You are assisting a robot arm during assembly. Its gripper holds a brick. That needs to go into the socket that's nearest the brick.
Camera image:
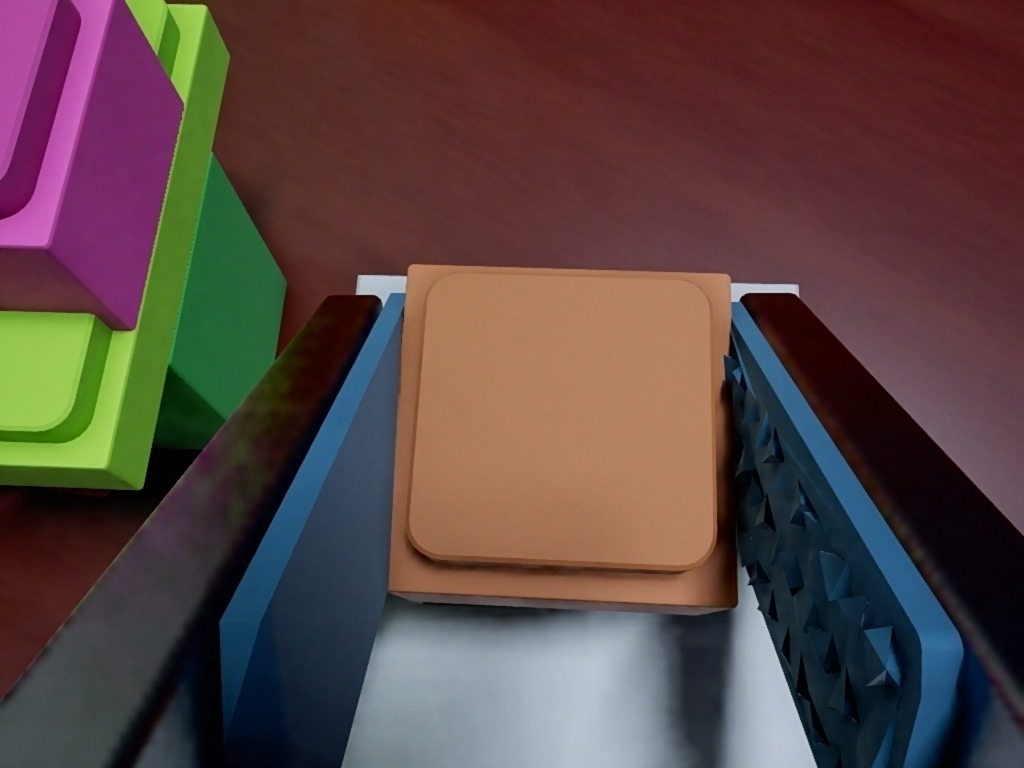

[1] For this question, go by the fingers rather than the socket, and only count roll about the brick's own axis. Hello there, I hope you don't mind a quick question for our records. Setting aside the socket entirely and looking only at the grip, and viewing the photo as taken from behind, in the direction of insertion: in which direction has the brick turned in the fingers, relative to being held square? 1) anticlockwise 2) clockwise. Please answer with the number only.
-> 2
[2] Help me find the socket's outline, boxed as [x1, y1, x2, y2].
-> [407, 328, 711, 614]
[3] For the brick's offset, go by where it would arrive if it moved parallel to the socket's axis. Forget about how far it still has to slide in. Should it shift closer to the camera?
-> No
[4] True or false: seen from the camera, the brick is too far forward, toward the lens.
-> True
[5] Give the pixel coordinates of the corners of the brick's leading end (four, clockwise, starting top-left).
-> (431, 329), (698, 338), (701, 615), (409, 601)
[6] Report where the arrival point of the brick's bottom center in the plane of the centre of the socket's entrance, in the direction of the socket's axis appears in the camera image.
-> (558, 480)
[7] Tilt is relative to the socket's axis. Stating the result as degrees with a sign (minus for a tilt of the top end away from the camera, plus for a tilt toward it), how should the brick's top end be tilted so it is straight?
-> -5°
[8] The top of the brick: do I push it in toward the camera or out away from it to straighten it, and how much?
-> Out away from the camera, 5 degrees
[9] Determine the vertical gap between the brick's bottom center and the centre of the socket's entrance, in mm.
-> 6.6 mm
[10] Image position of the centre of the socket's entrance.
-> (561, 462)
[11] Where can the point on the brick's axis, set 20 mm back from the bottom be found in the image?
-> (562, 422)
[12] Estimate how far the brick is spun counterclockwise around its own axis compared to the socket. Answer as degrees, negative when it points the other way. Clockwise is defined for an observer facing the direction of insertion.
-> -1
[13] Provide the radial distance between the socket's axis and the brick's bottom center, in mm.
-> 2.3 mm
